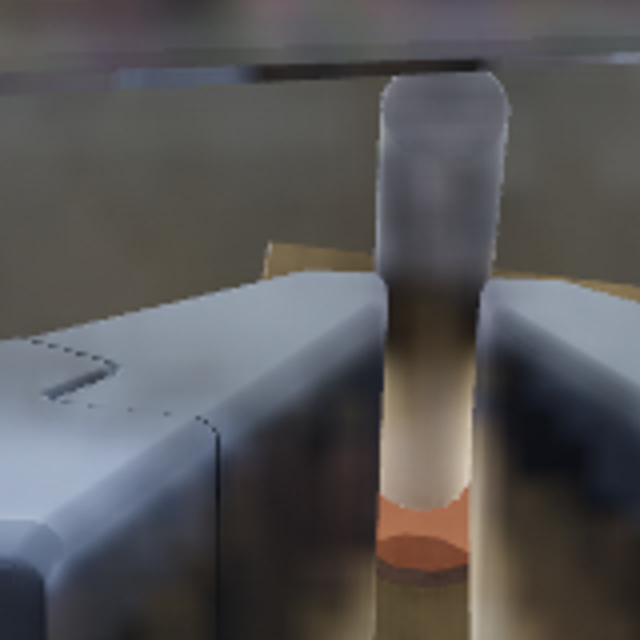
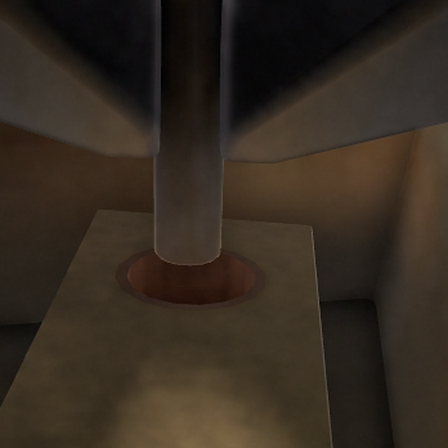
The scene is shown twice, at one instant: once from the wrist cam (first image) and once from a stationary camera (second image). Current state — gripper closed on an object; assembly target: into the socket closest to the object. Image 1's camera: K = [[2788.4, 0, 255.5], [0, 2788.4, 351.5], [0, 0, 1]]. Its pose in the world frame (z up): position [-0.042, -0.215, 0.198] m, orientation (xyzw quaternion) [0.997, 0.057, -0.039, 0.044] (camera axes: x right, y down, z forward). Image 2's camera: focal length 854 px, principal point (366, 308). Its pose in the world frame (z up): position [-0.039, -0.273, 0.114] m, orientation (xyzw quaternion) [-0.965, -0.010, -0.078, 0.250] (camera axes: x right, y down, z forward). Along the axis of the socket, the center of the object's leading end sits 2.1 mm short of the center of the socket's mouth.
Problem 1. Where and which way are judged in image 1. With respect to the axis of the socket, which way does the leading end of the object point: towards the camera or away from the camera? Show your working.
If it were straight, the object would be seen about 26° from end-on
It's seen about 29° from end-on
Its back end leans 29 - 26 = 3° away from the camera, so its leading end points towards the camera
Answer: Towards

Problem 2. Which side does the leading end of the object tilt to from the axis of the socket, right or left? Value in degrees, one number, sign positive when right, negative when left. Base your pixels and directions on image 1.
+1

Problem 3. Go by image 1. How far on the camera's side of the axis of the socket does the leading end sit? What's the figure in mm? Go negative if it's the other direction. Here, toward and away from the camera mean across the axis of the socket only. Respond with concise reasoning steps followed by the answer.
Image 1: leading end at (419, 469), socket at (426, 477)
Image 2: leading end at (187, 255), socket at (192, 275)
Let g be the gap along the axis, d the offset away from image 1's camera, and s the offset to the right in image 1
s ≈ -0.4 mm
In image 1 it looks 0.4 mm out along the axis: 0.43 g + 0.9 d = 0.4
In image 2 it looks 1.7 mm out along the axis: 0.9 g + 0.44 d - 0.02 s = 1.7
Solving: g = 2.2 mm, d = -0.6 mm
Answer: +0.6
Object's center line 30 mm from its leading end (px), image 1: (443, 138)
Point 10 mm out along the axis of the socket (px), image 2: (195, 165)
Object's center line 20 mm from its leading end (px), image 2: (191, 10)
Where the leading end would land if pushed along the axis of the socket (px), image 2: (187, 278)
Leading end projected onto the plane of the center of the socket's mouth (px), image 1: (418, 486)

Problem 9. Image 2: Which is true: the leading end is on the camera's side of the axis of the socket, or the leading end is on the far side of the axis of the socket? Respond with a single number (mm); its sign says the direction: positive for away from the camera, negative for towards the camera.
-0.6

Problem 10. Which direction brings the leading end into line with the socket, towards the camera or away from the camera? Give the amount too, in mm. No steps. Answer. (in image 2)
Away, 0.6 mm
